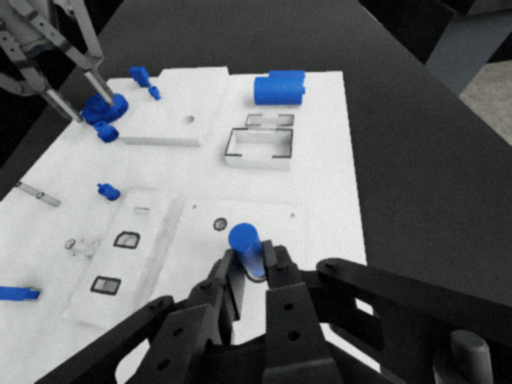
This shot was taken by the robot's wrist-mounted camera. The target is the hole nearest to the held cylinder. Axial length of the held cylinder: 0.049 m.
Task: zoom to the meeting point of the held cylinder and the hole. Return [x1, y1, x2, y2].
[210, 220, 310, 320]
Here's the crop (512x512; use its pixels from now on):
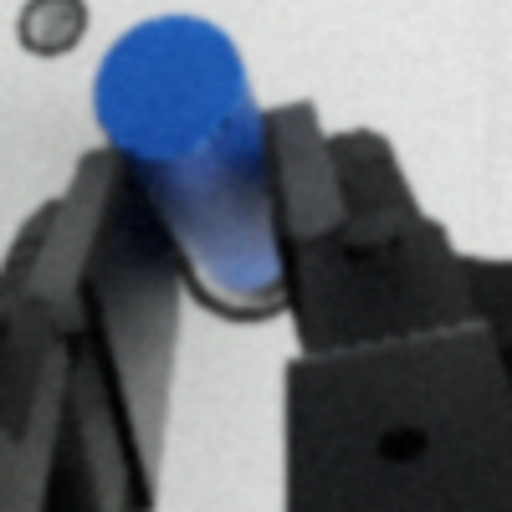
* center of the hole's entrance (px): [248, 244]
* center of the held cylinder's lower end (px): [243, 232]
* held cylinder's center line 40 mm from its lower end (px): [185, 117]
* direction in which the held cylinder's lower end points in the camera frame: [0.17, 0.60, 0.78]
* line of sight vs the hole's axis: 12°
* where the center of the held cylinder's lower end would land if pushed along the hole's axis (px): [250, 245]
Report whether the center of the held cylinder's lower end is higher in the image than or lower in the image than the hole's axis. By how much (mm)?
0 mm
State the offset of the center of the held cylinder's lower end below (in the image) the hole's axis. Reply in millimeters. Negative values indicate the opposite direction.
0
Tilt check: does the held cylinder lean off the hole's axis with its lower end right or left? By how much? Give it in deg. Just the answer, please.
right, 3°
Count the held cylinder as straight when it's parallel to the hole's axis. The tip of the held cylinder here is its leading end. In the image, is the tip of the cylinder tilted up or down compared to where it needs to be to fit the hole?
down
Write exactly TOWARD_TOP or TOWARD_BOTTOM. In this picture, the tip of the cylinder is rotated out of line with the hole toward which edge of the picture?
TOWARD_BOTTOM
